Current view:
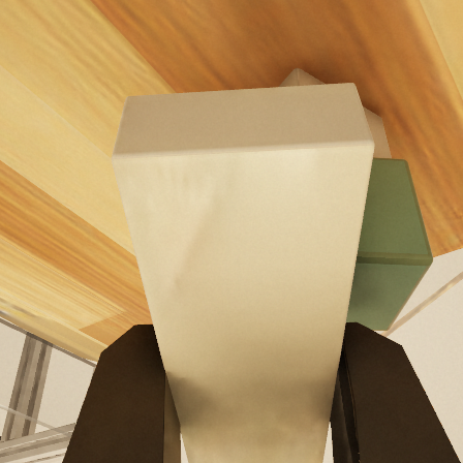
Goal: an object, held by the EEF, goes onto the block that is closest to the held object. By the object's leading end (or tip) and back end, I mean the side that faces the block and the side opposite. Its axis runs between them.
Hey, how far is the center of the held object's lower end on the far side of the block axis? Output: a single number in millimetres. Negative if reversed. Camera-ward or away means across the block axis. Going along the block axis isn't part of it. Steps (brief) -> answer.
Leading end at [248, 303], block at [345, 298]
Gap along the axis ≈ 8.9 mm
Pushed straight on, it lands at [247, 264]
Its miss has a component of 41.7 px closer to the camera
Scale that way ≈ 2.63 px/mm
Offset = 41.7 / 2.63 = 15.9 mm
=> -15.9
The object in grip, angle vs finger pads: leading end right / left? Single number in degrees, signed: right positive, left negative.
0
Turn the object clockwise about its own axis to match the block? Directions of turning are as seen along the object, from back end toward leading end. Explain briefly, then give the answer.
Across its leading end, its midline runs from [169, 306] to [328, 300]
Matched to the block, that would run from [169, 300] to [327, 306]
So it's rolled about 7° counterclockwise
=> yes
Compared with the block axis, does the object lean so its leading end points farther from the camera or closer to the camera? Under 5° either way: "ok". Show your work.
If it were straight, the object would be seen about 59° from end-on
It's seen about 52° from end-on
Its back end leans 59 - 52 = 7° closer to the camera, so its leading end points farther from the camera
=> farther
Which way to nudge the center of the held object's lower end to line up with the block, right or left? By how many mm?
right, 19.1 mm
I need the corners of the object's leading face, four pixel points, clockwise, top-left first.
[124, 93], [355, 79], [314, 415], [193, 419]
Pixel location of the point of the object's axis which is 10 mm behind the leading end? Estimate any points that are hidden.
[250, 349]
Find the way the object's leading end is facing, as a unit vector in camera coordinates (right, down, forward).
[0.00, -0.72, 0.70]
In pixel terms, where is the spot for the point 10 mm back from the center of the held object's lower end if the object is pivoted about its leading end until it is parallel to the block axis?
[249, 352]
